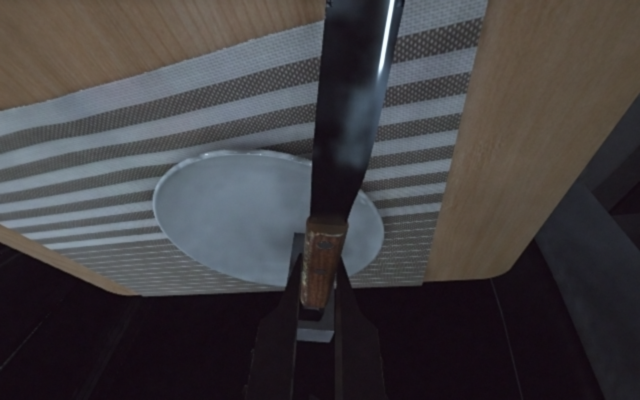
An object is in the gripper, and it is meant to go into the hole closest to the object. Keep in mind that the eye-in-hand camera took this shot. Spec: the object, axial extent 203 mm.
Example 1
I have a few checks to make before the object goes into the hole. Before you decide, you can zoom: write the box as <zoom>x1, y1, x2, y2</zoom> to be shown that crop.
<zoom>250, 220, 360, 330</zoom>
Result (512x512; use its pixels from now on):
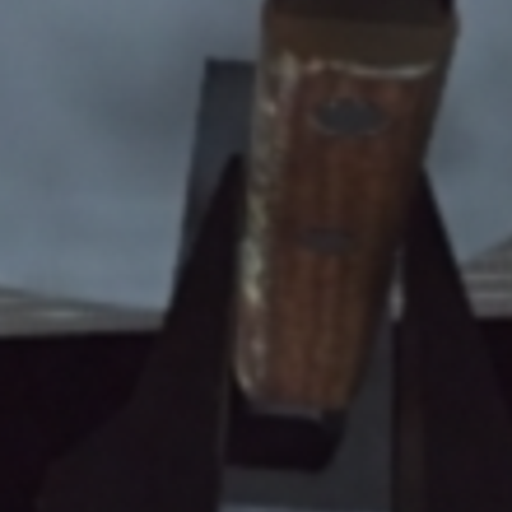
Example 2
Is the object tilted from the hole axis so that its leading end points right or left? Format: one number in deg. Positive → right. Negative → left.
0
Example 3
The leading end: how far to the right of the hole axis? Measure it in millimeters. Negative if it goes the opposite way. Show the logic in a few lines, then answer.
Leading end at [301, 365], hole at [272, 412]
Gap along the axis ≈ 23.3 mm
Pushed straight in, it lands at [292, 417]
Its miss has a component of 20.6 px right
Scale that way ≈ 6.07 px/mm
Offset = 20.6 / 6.07 = 3.4 mm
Answer: 3.4
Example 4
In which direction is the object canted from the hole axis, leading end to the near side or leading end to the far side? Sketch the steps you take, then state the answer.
If it were straight, the object would be seen about 20° from end-on
It's seen about 15° from end-on
Its rear end leans 20 - 15 = 5° to the near side, so its leading end points to the far side
Answer: Far side
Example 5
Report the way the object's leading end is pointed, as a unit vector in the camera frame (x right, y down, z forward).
[-0.07, 0.62, 0.78]
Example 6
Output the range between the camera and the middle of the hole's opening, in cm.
19.6 cm
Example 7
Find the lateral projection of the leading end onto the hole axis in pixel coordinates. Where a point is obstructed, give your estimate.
[278, 360]
